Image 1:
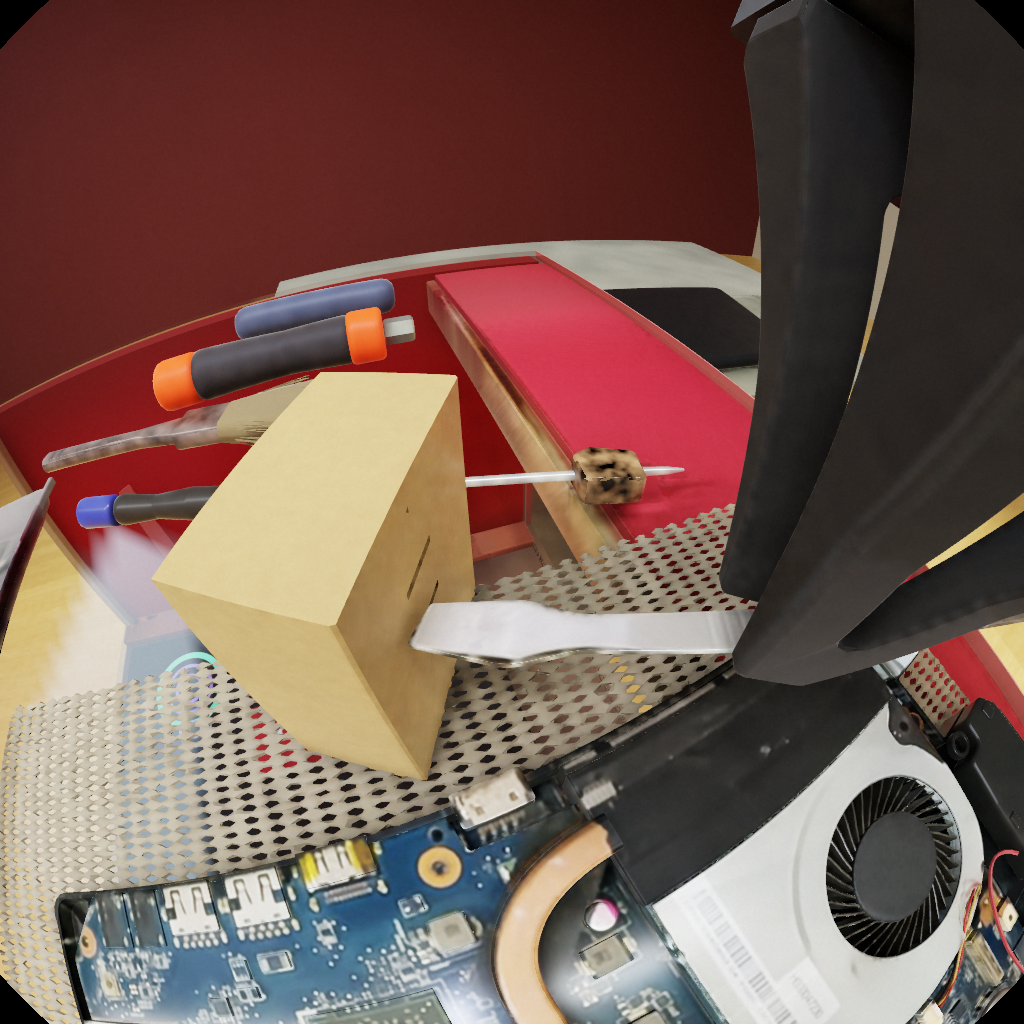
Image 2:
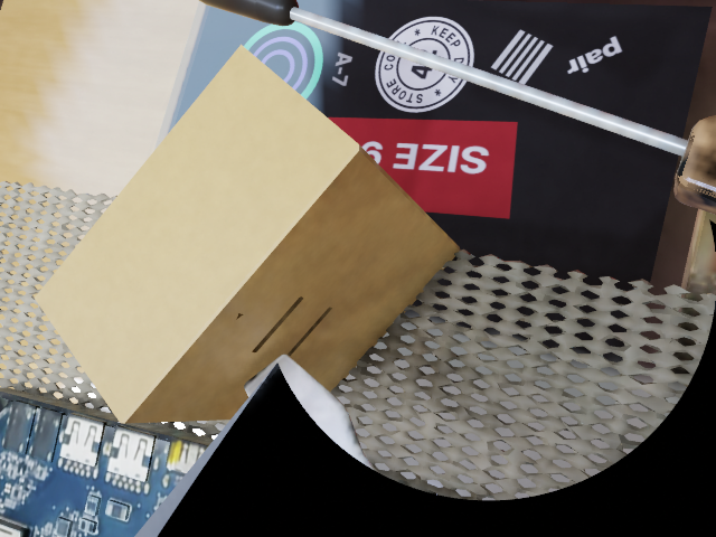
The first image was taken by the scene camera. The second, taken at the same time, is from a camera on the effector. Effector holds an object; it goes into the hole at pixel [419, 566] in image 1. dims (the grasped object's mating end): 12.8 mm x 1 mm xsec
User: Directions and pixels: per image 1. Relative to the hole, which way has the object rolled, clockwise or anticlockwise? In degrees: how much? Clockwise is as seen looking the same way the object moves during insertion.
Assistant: Clockwise, 12 deg
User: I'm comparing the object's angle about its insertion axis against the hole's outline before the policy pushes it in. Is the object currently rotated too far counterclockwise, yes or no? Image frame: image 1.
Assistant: No.
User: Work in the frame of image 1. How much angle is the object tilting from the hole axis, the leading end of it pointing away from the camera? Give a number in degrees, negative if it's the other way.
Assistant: 5
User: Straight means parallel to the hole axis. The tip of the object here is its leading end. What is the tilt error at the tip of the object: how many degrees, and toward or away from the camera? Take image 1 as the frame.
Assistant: 5° away from the camera
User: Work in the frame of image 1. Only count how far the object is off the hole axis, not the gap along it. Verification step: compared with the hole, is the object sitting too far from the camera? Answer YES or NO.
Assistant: NO
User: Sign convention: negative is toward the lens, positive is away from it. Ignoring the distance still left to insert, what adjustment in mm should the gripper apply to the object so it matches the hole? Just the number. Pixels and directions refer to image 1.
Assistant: 2
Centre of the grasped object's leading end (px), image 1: (415, 625)
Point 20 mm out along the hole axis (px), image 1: (538, 581)
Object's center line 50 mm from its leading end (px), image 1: (733, 629)
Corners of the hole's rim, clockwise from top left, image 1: (429, 534), (430, 540), (408, 600), (406, 594)
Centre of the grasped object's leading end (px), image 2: (261, 368)
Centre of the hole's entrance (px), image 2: (277, 325)
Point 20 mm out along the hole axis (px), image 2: (350, 406)
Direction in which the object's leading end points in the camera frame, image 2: [-0.63, -0.58, 0.52]
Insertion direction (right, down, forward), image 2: [-0.66, -0.64, 0.40]
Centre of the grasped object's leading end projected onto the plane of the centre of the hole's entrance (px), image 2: (257, 363)
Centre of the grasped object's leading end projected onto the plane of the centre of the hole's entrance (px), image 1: (407, 623)
